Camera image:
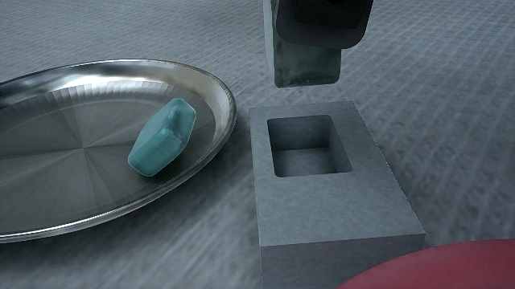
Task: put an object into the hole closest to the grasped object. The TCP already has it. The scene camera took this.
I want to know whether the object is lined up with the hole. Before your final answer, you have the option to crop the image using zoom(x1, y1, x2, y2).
zoom(220, 0, 420, 200)
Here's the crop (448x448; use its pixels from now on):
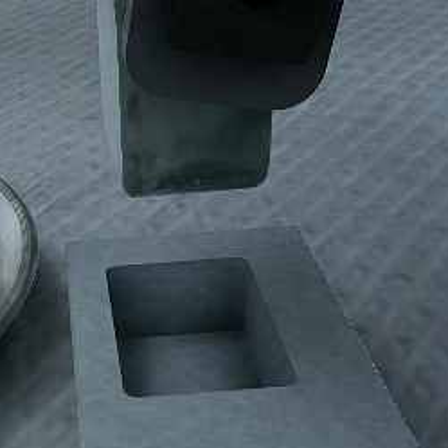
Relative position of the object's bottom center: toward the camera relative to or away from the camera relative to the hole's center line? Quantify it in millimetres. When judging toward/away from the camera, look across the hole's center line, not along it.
0 mm
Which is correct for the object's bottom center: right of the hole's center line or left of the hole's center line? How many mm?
Left, 2 mm
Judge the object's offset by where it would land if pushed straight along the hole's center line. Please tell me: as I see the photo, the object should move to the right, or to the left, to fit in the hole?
To the right
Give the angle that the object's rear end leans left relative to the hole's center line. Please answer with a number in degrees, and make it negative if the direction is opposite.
0
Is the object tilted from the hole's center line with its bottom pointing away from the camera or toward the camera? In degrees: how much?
Toward, 1°
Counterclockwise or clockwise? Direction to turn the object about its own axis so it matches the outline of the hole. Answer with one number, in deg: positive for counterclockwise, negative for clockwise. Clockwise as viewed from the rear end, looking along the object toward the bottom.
-1
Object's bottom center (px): [178, 156]
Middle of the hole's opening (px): [192, 319]
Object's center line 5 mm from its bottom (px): [178, 121]
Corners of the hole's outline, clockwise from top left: [104, 266], [246, 256], [300, 385], [124, 398]
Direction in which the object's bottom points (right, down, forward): [0.06, 0.84, 0.53]
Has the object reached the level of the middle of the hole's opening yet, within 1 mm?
No
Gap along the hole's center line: 27 mm
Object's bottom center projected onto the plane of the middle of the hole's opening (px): [178, 318]
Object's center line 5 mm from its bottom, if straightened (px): [178, 122]
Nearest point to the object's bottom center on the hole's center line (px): [194, 157]
